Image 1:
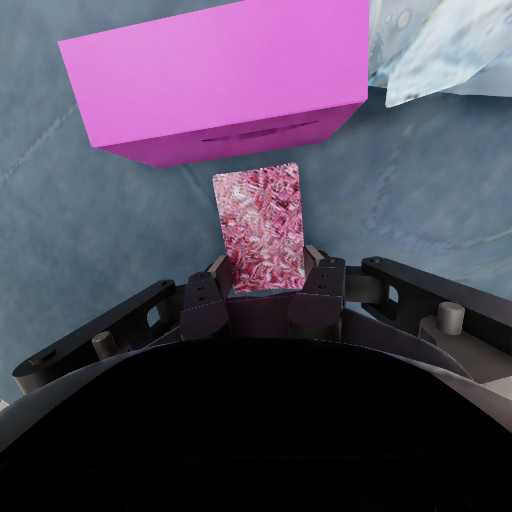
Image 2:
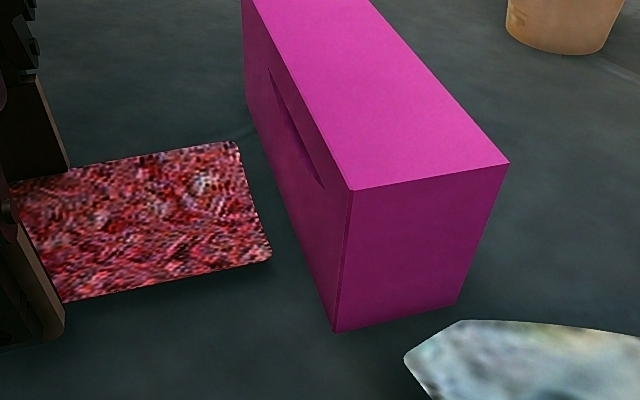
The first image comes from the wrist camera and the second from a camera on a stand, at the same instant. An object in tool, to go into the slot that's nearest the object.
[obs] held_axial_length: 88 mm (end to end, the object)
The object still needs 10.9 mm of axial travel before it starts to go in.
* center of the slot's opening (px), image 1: [257, 134]
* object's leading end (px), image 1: [253, 168]
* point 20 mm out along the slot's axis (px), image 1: [262, 177]
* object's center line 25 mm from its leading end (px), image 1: [259, 208]
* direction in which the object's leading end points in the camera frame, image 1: [-0.14, -0.95, -0.28]
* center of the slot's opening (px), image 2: [292, 131]
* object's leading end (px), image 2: [253, 198]
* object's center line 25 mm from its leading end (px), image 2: [173, 214]
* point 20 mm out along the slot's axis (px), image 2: [220, 142]
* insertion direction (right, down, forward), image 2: [0.95, -0.17, 0.25]
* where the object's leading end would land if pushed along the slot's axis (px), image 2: [287, 193]
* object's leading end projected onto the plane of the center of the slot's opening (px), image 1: [251, 150]
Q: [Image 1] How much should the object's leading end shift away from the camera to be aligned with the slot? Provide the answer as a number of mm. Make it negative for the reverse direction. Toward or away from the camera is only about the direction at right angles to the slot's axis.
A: -28
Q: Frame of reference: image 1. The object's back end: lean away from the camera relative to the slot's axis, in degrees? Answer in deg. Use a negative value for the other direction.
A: 1
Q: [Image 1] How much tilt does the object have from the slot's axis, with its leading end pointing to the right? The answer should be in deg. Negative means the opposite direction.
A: -1
